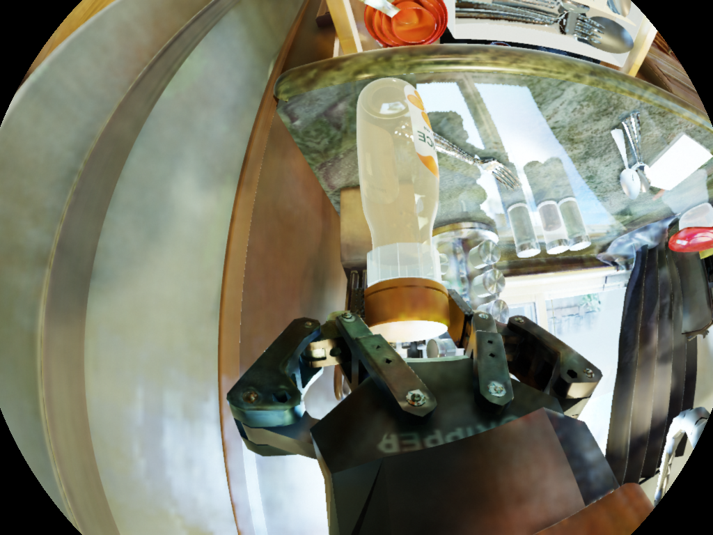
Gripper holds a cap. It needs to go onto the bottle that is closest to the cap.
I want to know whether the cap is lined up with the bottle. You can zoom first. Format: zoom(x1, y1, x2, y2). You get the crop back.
zoom(330, 240, 470, 380)
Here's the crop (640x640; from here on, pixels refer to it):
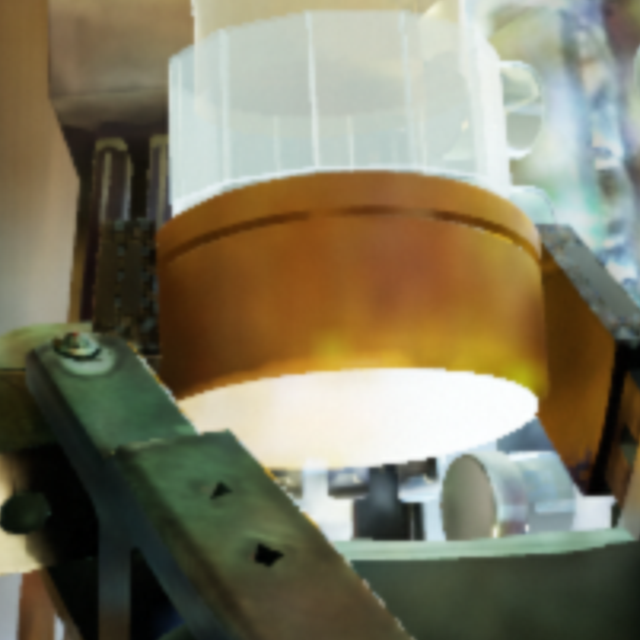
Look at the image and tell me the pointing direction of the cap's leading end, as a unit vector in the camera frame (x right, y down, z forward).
[0.03, -0.87, 0.49]
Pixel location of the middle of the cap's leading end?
[340, 256]
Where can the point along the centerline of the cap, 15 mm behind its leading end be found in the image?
[345, 362]
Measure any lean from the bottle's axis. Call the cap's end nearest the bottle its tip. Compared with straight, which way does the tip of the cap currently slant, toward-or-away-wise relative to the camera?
Away from the camera
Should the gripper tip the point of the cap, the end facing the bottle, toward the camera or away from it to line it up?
Toward the camera
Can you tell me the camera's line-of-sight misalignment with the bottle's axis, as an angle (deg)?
78
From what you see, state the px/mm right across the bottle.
7.1
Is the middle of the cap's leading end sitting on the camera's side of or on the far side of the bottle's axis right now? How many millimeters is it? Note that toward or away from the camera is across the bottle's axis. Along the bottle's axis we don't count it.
3 mm to the camera's side
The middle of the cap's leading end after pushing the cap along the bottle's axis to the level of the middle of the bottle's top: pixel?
[338, 206]
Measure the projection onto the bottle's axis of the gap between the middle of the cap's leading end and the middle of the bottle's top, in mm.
7
